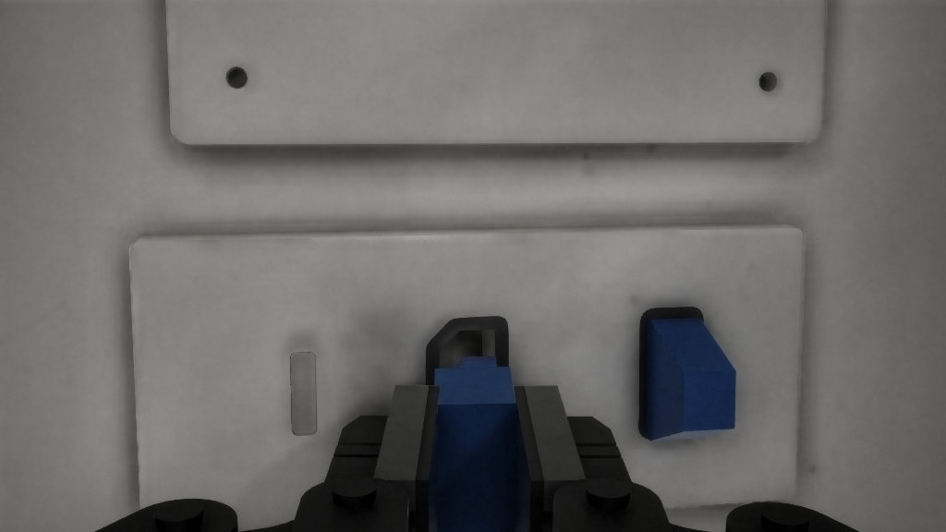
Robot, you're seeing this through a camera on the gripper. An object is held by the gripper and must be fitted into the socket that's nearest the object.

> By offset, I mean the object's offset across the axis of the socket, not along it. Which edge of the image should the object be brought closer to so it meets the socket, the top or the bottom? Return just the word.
top
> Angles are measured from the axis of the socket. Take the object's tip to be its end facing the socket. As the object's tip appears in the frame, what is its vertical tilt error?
Tip tilted up
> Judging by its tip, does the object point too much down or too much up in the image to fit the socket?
up
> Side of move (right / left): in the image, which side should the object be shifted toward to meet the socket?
Left
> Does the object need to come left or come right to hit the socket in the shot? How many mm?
Left, 1 mm
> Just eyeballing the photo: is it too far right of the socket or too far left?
It's too far right.
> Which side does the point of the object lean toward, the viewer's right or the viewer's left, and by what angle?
The viewer's right, 10°
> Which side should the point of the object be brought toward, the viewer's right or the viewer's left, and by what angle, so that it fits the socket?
The viewer's left, 10°
